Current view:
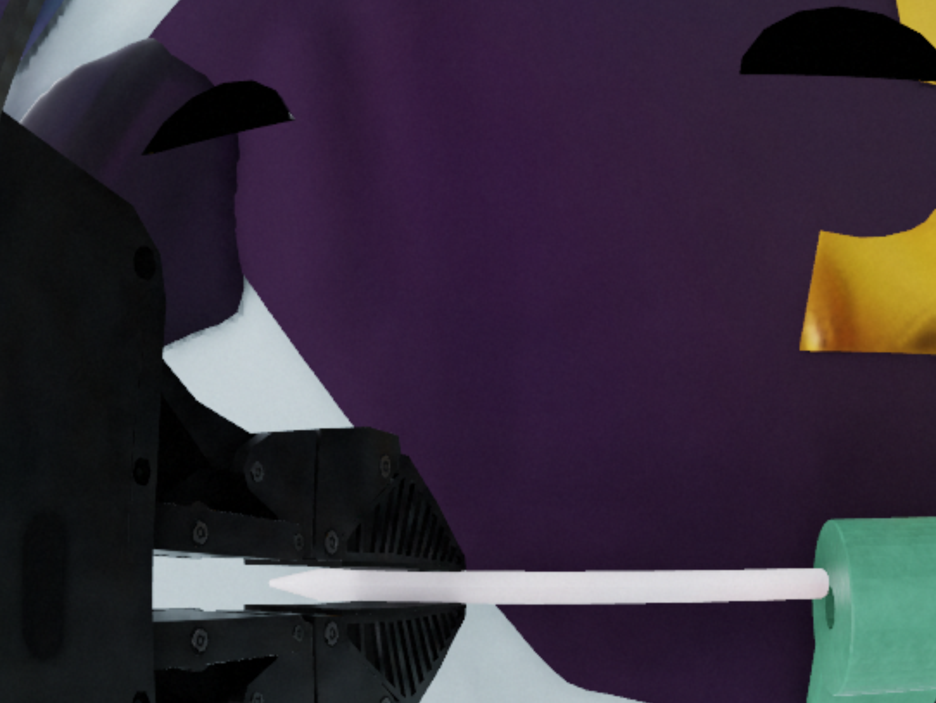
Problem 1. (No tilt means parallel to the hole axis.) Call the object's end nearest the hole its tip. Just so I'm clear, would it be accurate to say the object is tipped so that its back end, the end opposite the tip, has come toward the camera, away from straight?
Yes
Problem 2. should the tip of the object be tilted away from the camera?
no
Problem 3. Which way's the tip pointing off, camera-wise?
Away from the camera.
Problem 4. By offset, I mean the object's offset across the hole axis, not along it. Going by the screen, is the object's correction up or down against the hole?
The correction is down on the screen.
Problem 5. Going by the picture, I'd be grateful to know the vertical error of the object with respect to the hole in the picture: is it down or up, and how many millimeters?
Up, 7.1 mm
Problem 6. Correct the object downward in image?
Yes
